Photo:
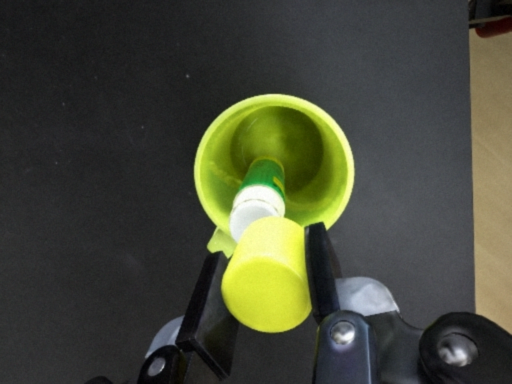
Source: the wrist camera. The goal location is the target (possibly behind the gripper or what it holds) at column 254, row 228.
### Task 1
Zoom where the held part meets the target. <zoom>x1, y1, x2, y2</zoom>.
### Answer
<zoom>170, 150, 350, 330</zoom>
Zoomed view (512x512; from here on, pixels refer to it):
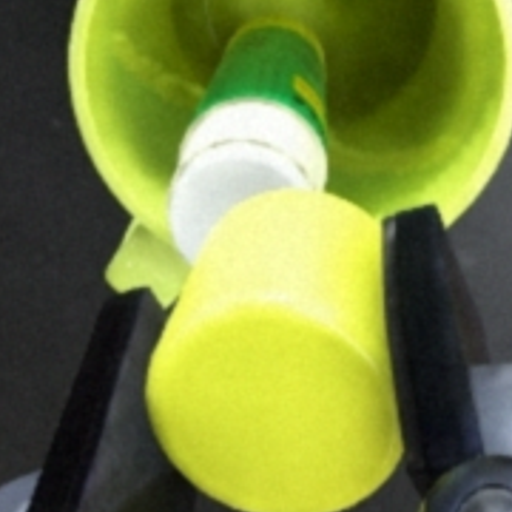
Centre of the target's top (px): (239, 223)
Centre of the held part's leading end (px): (300, 285)
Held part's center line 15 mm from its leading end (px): (288, 344)
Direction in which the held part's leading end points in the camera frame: [0.17, -0.31, 0.93]
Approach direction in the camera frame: [0.09, -0.31, 0.95]
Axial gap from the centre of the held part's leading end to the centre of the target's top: 19.3 mm
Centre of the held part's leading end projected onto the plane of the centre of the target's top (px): (303, 227)
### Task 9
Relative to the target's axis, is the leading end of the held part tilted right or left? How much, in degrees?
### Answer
5° right
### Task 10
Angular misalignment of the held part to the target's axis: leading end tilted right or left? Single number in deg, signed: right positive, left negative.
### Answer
5
